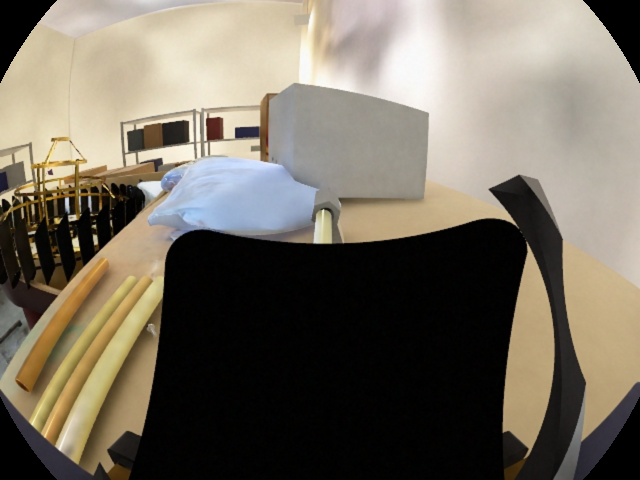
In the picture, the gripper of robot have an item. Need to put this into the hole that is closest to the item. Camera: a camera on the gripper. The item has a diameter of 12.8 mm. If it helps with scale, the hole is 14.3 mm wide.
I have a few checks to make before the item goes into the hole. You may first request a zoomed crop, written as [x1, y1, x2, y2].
[260, 170, 360, 270]
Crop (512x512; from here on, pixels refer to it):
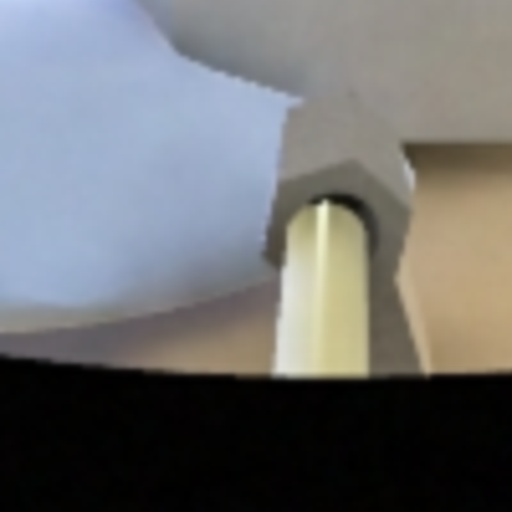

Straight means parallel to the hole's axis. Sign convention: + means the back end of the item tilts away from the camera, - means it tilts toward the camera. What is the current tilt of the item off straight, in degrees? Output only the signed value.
+9.1

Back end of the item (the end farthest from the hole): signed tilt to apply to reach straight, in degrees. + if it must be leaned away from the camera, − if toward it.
-9.1°

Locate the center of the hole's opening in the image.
(336, 234)

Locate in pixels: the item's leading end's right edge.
(365, 239)

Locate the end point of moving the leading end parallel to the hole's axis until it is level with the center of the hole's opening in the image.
(326, 234)

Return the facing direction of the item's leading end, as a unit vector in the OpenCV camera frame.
[0.03, -0.55, 0.83]

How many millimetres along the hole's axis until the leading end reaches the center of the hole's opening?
Unclear from this far: about 0 to 20 mm. A closer look would help.

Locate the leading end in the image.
(326, 238)

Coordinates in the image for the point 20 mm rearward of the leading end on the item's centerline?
(323, 301)

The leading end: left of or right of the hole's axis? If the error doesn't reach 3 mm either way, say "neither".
neither

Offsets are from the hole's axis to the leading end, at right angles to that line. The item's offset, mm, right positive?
-1.6 mm

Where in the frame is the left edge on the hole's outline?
(292, 234)

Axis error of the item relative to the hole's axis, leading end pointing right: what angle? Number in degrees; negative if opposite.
0.8

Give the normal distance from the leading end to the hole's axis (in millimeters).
1.6
